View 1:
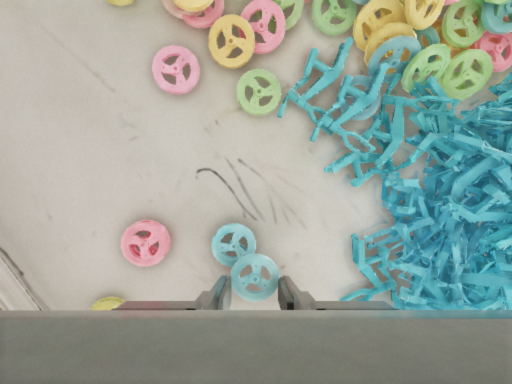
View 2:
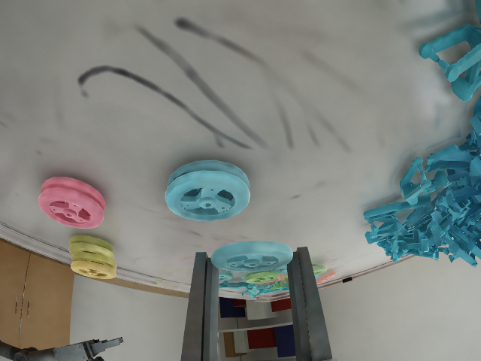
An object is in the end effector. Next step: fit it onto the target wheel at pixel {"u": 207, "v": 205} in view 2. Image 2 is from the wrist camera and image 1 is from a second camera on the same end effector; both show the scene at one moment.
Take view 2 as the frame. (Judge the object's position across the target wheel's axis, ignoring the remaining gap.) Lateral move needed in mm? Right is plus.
-14.6 mm
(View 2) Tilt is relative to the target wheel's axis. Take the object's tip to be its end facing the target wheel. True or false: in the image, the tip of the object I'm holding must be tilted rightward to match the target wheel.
False
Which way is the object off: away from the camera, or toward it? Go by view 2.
away
